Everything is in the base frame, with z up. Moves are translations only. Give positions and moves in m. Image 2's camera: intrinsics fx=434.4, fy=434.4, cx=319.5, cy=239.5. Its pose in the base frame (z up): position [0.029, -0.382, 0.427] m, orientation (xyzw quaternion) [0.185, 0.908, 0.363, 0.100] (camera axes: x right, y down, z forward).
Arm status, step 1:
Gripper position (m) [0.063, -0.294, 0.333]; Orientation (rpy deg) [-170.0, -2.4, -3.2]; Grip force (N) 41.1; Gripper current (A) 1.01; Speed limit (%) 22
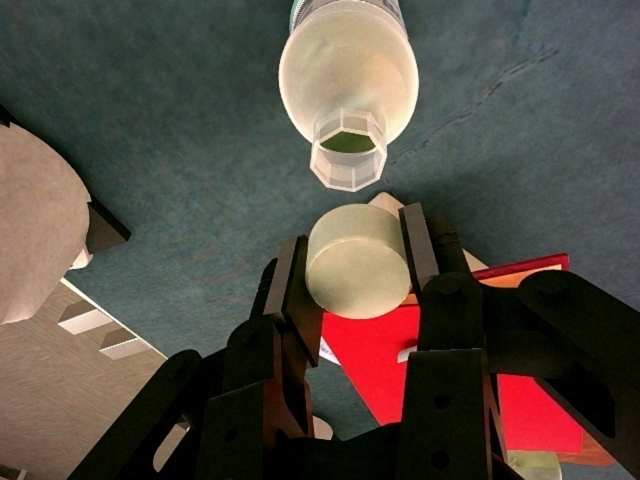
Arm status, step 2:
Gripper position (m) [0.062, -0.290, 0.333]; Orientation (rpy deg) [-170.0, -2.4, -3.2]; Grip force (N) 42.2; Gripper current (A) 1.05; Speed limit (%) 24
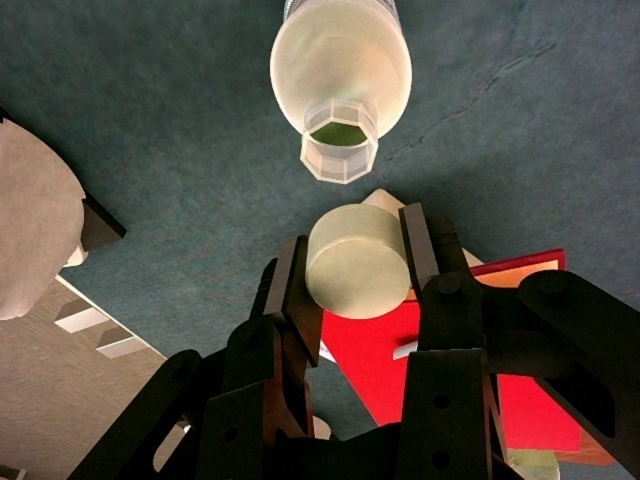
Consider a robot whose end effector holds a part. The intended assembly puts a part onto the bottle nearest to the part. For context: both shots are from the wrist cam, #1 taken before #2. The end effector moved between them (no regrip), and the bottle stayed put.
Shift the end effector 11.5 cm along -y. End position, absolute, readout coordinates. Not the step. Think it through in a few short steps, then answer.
Now at [0.062, -0.290, 0.333]
Move by [0.000, -0.115, 0.000]
x: 0.062 + 0.000 = 0.062
y: -0.290 - 0.115 = -0.405
z: 0.333 + 0.000 = 0.333
Answer: [0.062, -0.405, 0.333]

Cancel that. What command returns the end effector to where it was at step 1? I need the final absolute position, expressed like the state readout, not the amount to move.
[0.063, -0.294, 0.333]

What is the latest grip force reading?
42.2 N
